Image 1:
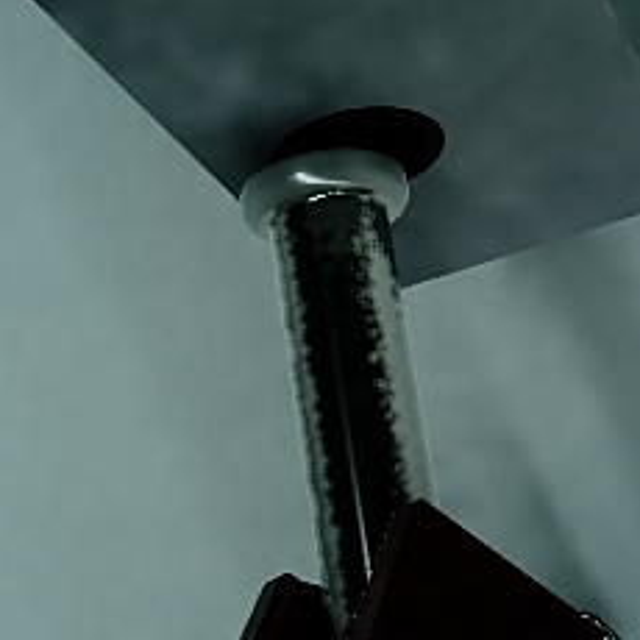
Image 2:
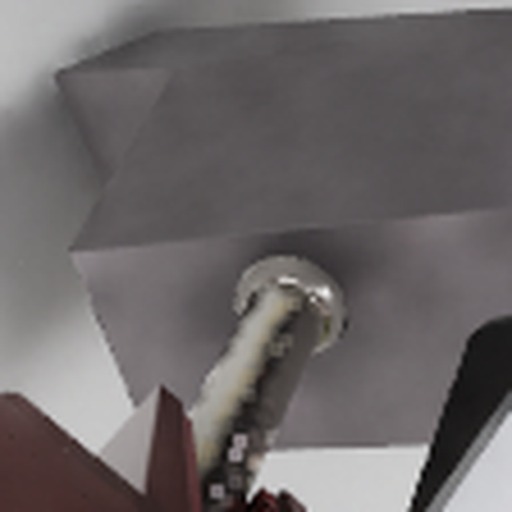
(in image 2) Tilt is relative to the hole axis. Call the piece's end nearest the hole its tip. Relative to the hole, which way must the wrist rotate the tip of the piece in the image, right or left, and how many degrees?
Left, 3.6 degrees

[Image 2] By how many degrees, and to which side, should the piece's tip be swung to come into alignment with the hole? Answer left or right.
3.6 degrees, left

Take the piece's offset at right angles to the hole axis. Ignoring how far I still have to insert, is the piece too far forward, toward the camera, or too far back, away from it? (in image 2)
It's too far forward.

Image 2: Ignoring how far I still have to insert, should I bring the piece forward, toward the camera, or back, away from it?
I should bring it back.

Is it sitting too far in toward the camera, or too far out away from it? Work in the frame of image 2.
Too far in toward the camera
